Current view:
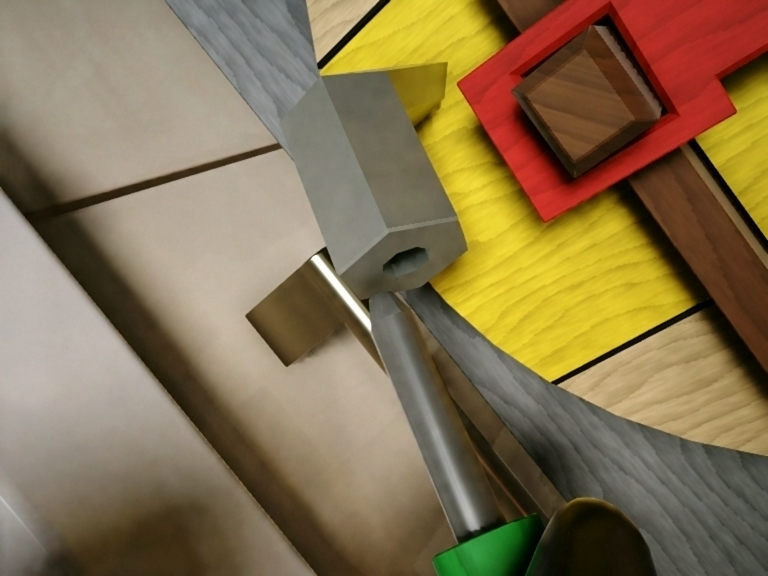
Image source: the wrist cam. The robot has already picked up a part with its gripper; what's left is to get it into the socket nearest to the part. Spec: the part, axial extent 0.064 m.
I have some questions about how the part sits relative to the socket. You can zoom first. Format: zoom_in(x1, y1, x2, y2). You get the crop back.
zoom_in(190, 200, 530, 540)
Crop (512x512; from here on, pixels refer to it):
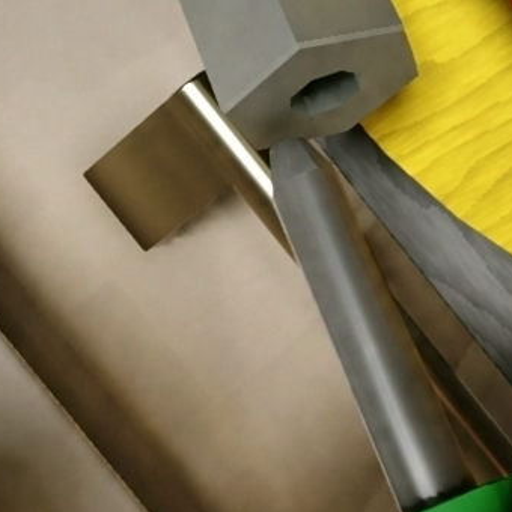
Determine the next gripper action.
Move the part 6 mm to the right and 4 mm toward the viewer. Then slide it straight in.
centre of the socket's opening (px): x=325, y=93
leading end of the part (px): x=286, y=145
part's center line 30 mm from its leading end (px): x=403, y=416
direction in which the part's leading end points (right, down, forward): [-0.36, -0.84, 0.41]
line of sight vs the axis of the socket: 64 degrees
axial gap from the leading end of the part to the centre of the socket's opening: 2 mm
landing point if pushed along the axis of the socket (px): x=280, y=129
